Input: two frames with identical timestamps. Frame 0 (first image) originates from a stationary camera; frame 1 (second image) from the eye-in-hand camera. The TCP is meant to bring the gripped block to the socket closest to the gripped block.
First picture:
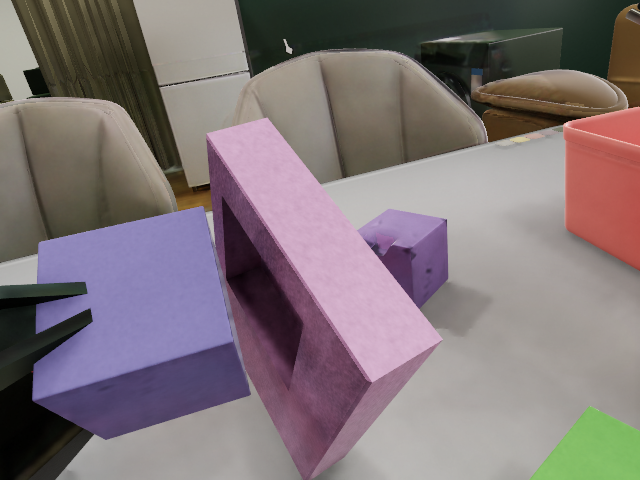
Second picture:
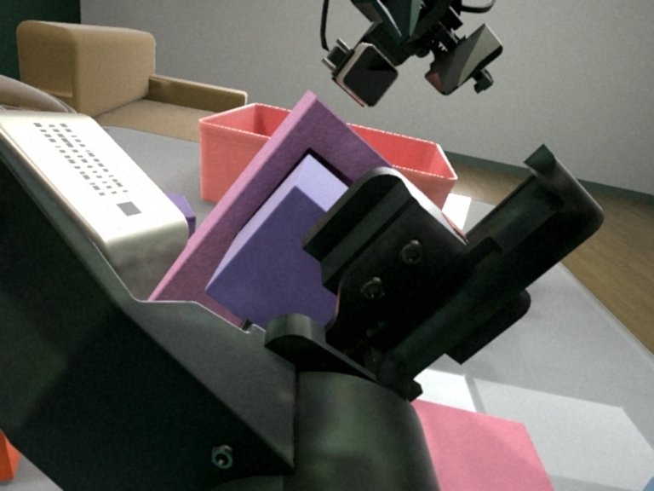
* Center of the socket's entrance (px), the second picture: x=316, y=226
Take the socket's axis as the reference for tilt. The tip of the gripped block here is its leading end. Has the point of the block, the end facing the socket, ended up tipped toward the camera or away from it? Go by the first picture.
Toward the camera
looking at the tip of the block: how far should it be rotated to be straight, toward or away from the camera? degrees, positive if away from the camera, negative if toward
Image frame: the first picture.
+11.9°
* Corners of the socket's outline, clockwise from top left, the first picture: x=221, y=192, x=304, y=324, x=288, y=391, x=226, y=279
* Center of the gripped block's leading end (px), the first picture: x=228, y=303
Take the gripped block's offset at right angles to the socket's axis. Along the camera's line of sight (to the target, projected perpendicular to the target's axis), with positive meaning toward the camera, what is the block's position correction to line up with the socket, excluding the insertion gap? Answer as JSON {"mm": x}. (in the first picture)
{"mm": 1.6}
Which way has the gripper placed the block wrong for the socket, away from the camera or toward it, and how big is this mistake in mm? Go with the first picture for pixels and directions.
Away from the camera, 1.6 mm.
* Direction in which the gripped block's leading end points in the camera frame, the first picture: [0.95, -0.23, 0.20]
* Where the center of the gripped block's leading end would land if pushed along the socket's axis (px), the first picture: x=253, y=292
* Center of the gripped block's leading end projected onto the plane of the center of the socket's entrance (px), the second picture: x=312, y=224
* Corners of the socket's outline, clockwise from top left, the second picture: x=310, y=144, x=396, y=215, x=321, y=296, x=232, y=238
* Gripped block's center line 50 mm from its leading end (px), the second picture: x=306, y=275
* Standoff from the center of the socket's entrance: 11.5 mm
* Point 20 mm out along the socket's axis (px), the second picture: x=323, y=242
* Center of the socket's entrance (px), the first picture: x=256, y=297
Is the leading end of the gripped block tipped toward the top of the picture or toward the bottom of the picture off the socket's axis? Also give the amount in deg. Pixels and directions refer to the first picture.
Down, 9.2°
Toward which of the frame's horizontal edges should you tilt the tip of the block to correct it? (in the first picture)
Toward the top edge
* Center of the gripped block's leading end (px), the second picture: x=316, y=233
